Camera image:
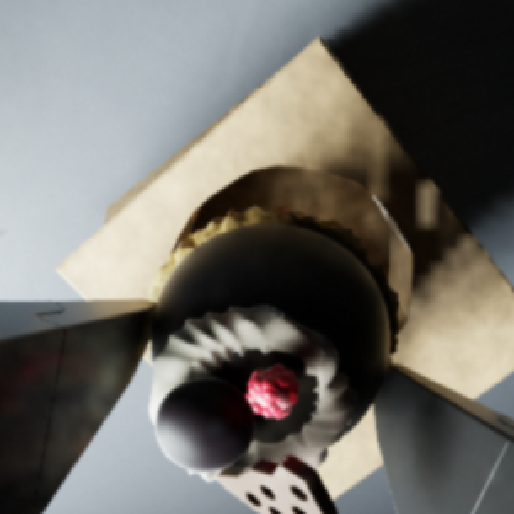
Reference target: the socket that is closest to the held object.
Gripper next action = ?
Tilt the held object's tail end 2° towards the camera, pivoting on its leading end. Shift the held object 4.8 mm right and 8.1 mm towards the camera. Then push it straight in.
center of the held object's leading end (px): [274, 325]
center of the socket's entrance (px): [292, 289]
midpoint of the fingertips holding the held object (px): [277, 348]
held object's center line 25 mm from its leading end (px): [269, 375]
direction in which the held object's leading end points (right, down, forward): [0.00, -0.29, 0.96]
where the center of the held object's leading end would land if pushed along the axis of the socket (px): [274, 317]
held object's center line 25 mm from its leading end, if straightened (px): [271, 371]
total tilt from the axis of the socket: 3°
